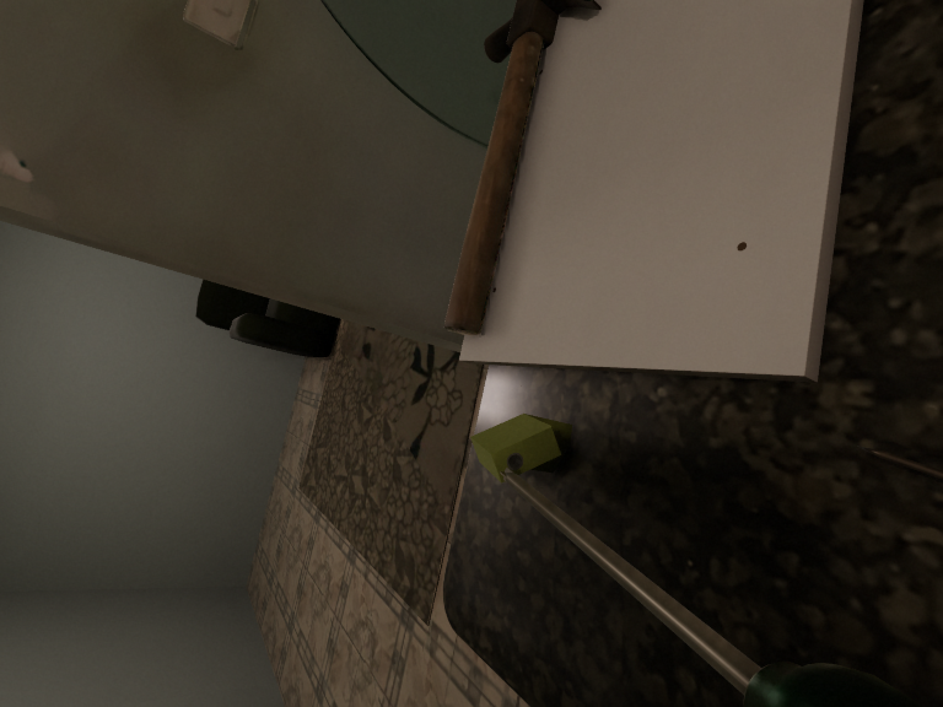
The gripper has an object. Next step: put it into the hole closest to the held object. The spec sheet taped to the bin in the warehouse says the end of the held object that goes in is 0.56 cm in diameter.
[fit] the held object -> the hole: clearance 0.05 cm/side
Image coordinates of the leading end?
[504, 472]
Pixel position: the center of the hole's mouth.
[515, 461]
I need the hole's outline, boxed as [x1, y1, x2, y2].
[508, 454, 521, 468]
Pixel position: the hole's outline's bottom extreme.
[515, 468]
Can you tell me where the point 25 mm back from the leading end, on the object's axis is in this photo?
[525, 490]
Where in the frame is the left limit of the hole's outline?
[508, 462]
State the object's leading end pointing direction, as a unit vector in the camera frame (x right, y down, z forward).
[-0.26, -0.03, 0.96]
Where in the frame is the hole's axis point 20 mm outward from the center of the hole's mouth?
[531, 473]
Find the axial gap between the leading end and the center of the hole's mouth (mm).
8
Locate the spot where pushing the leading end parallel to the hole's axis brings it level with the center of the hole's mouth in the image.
[499, 468]
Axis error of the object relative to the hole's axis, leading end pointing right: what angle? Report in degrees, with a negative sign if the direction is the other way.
0
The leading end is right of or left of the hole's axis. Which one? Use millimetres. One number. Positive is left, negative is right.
8
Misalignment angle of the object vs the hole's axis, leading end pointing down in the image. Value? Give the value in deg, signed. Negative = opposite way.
1
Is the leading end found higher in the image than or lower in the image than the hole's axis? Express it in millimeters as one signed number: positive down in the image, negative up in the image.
3
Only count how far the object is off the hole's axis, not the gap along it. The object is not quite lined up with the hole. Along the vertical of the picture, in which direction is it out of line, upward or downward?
Downward
